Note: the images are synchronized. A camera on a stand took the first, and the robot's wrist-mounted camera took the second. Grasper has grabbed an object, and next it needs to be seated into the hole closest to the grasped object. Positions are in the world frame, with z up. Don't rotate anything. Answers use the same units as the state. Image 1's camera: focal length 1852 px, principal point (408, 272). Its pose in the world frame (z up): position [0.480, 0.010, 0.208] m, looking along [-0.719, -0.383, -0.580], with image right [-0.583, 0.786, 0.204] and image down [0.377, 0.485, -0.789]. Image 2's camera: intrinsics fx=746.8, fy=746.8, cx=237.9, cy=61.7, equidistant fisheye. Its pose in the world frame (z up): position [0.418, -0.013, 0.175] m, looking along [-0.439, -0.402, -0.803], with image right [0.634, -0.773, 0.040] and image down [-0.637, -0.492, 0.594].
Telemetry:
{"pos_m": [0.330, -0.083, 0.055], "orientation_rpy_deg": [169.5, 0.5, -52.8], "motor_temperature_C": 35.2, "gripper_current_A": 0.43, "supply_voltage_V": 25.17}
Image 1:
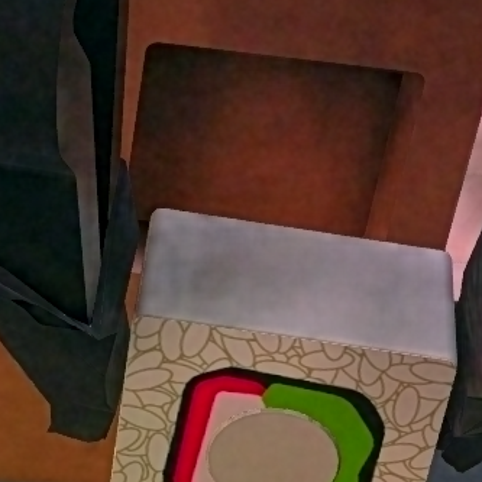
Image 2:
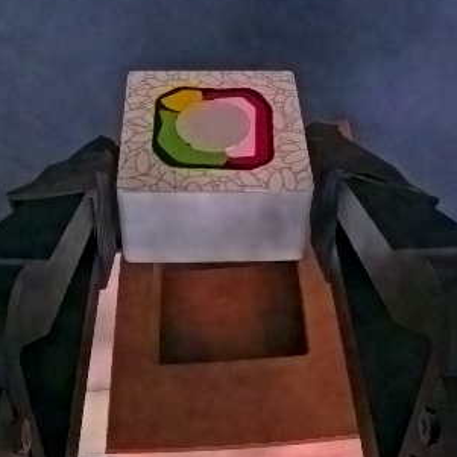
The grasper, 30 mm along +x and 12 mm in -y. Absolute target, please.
[0.360, -0.095, 0.055]
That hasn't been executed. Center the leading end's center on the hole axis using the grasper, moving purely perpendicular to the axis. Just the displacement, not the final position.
[0.000, 0.000, 0.003]
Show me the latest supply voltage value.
25.17 V
